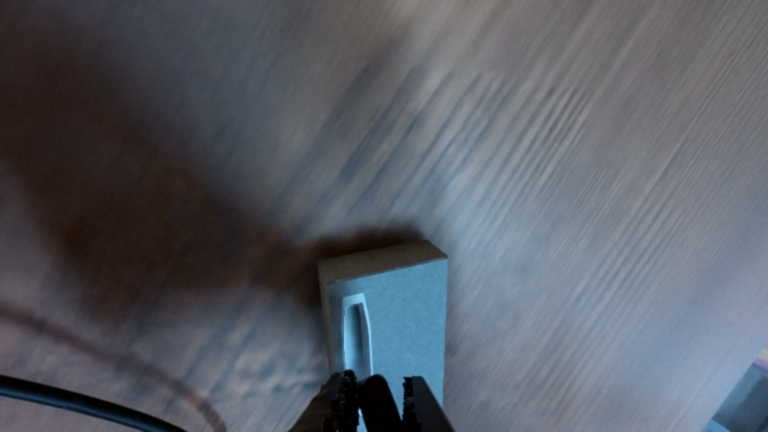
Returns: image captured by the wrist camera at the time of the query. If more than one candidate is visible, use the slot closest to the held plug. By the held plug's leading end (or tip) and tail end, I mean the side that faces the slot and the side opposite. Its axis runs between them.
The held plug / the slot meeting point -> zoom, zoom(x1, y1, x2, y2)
zoom(220, 142, 510, 432)
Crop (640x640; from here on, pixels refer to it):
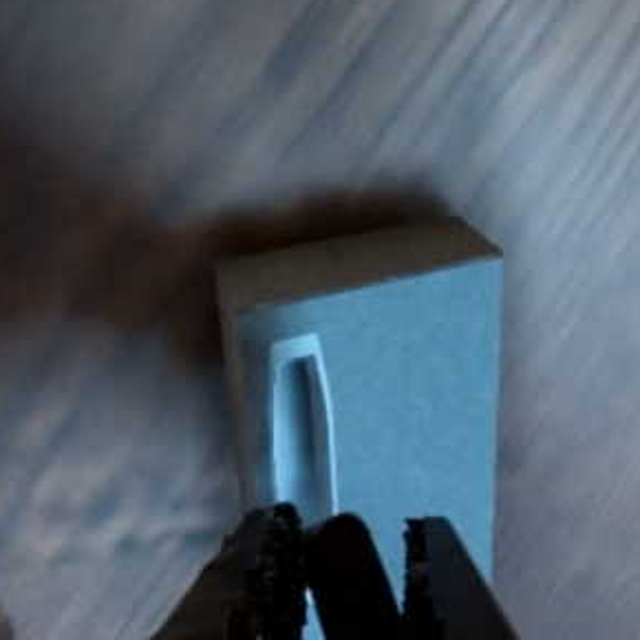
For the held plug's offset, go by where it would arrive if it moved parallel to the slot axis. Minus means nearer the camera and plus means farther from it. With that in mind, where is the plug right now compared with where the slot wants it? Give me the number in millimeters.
-7 mm
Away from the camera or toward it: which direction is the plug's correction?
Away from the camera.
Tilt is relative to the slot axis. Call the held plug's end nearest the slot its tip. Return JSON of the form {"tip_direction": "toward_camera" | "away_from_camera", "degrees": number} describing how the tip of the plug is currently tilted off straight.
{"tip_direction": "toward_camera", "degrees": 22}
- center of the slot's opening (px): [304, 480]
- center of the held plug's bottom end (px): [329, 542]
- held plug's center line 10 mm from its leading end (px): [359, 626]
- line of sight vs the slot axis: 45 deg
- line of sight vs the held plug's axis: 71 deg
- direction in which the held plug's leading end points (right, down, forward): [-0.37, -0.64, 0.67]
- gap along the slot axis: 19 mm
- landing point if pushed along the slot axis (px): [289, 446]
